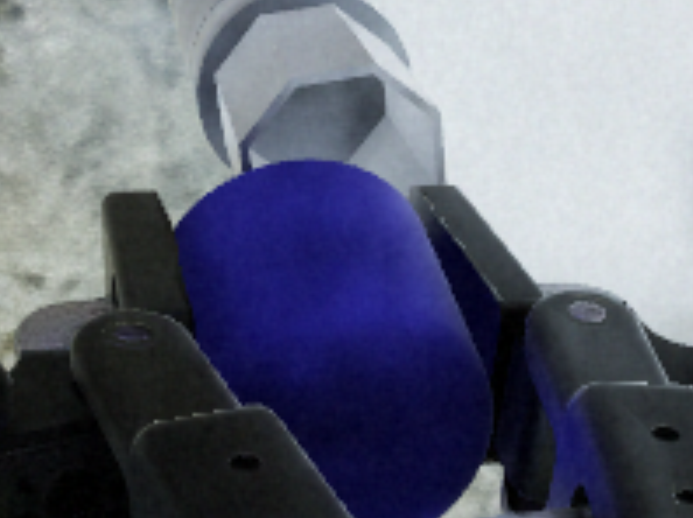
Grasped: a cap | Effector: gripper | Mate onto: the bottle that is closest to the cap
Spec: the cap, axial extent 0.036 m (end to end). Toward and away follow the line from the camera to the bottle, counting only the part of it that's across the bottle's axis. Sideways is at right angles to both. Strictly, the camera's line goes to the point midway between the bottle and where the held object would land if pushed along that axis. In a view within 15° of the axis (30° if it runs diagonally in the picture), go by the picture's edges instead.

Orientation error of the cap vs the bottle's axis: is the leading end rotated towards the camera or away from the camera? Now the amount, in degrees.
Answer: Towards, 9°
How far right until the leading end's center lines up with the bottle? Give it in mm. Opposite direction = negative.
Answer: 12.2
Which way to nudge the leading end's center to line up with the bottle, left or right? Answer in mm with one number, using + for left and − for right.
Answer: -12.2
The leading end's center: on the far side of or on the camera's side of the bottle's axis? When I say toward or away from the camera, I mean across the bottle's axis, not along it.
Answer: Far side
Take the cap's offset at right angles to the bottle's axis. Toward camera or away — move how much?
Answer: 4.8 mm toward the camera.
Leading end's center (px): (293, 280)
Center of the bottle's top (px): (345, 169)
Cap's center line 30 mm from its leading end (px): (339, 438)
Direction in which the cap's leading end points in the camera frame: [-0.01, -0.55, 0.84]
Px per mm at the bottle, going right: 7.3
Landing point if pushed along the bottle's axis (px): (277, 234)
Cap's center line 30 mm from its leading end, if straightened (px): (335, 403)
